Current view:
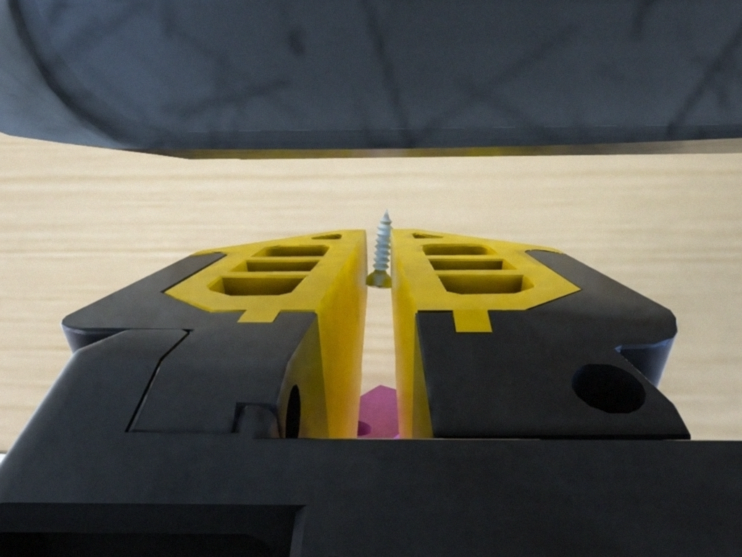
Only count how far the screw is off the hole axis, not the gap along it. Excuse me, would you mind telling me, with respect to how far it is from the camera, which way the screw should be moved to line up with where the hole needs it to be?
Nearer the camera
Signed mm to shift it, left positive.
1.5 mm
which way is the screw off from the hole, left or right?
right
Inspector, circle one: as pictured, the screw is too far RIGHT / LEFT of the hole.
Right
